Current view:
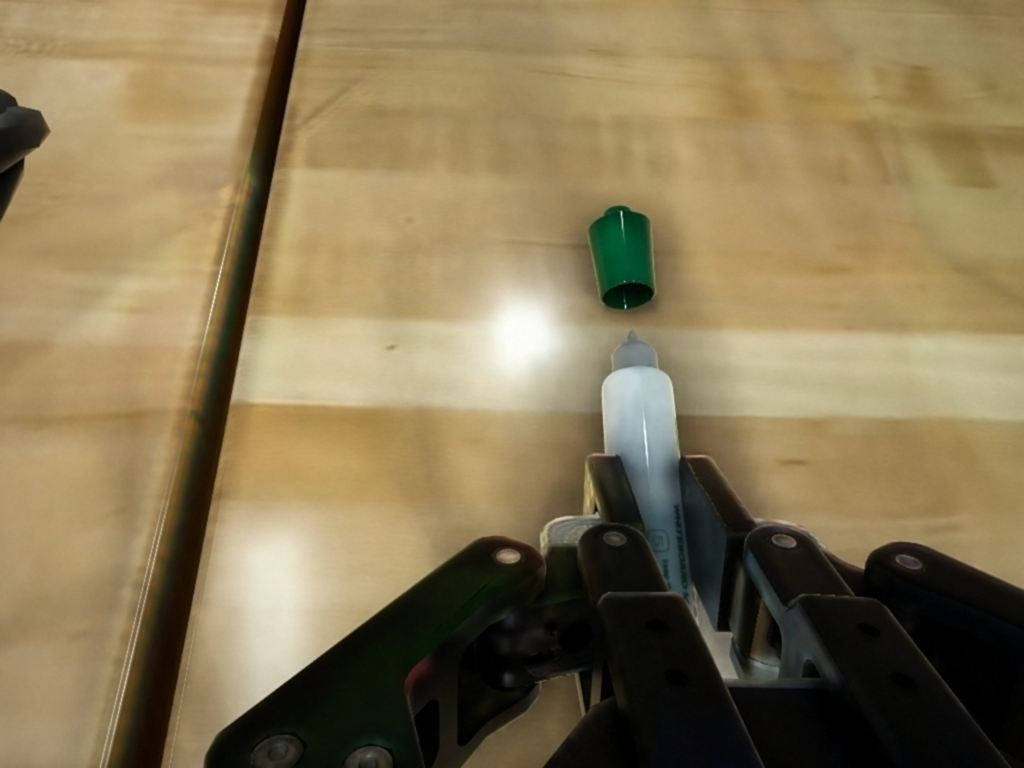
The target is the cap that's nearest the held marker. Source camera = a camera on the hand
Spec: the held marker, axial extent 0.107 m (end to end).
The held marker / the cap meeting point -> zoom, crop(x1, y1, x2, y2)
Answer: crop(450, 210, 760, 520)
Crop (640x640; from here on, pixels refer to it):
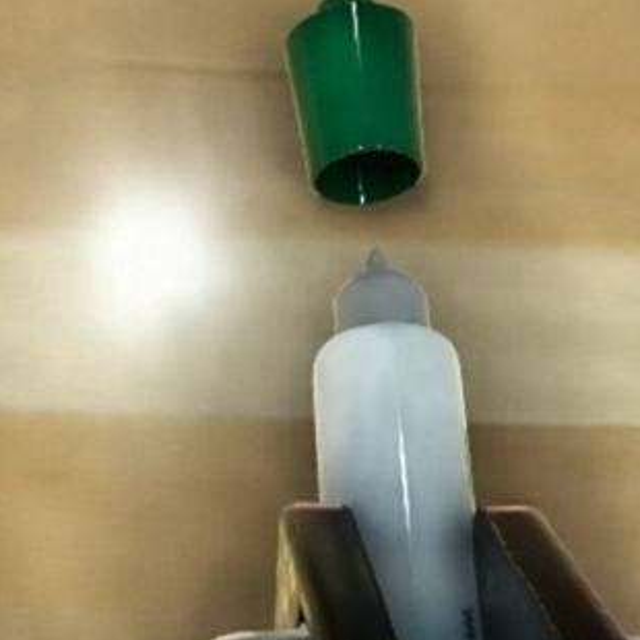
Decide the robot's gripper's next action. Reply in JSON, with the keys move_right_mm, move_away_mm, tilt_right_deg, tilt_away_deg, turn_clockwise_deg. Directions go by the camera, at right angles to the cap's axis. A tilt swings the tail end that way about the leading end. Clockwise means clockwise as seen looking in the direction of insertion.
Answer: {"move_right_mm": 0.1, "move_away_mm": 2.2, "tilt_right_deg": 2, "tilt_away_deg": 6, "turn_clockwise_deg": 0}
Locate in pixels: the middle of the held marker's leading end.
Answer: (375, 250)
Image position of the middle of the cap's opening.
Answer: (367, 177)
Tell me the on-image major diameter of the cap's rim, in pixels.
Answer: 105
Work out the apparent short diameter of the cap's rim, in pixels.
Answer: 51
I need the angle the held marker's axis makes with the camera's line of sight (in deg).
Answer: 57
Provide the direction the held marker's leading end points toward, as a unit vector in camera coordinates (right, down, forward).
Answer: [0.01, -0.88, 0.48]
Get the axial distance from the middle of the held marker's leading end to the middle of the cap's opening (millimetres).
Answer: 12.0
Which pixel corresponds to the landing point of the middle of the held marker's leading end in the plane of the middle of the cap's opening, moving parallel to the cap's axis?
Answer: (365, 169)
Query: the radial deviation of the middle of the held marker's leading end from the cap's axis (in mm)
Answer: 2.2
